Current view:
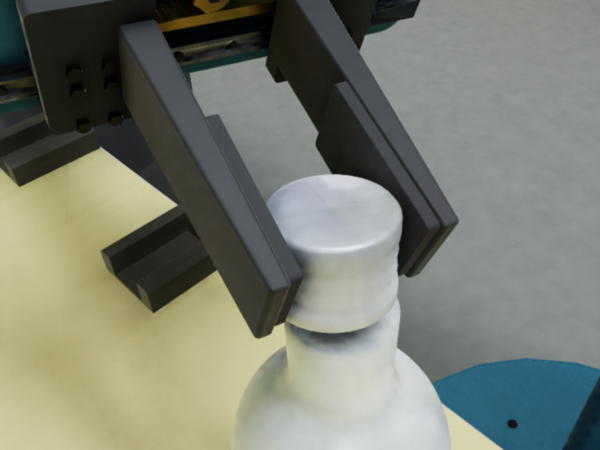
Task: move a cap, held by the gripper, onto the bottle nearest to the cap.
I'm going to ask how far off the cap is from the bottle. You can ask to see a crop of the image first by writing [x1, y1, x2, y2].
[220, 150, 470, 400]
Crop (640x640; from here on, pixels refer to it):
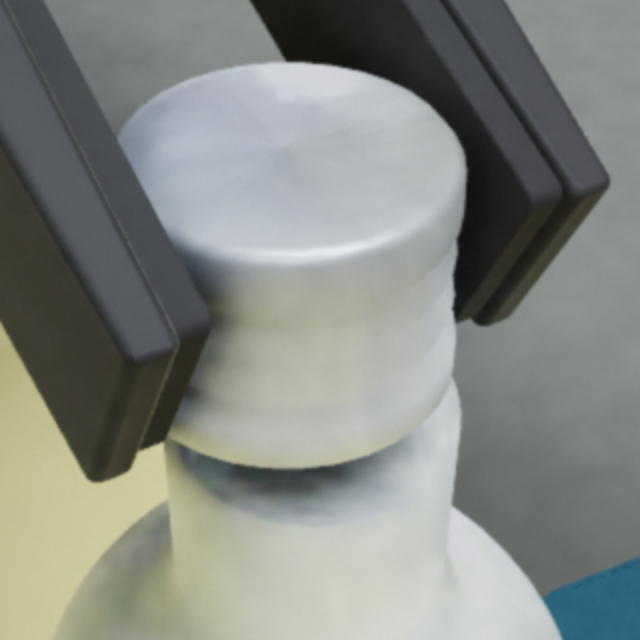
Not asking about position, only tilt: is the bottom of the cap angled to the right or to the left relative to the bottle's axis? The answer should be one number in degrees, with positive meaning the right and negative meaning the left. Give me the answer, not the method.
0
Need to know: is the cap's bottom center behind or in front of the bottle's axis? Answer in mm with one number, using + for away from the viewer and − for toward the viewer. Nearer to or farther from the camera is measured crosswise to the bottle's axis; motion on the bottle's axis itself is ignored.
0
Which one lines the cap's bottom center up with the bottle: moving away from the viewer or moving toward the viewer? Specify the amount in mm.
0 mm
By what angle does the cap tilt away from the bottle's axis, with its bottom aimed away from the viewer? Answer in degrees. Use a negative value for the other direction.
-8
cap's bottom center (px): (286, 361)
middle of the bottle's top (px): (310, 406)
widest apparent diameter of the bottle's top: 299 px
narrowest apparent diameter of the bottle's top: 231 px
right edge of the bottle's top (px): (461, 408)
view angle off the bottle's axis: 40°
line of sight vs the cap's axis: 50°
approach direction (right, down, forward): [0.04, 0.74, 0.68]
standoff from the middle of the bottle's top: 7 mm
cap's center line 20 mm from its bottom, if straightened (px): (285, 193)
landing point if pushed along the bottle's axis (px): (286, 409)
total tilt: 8°
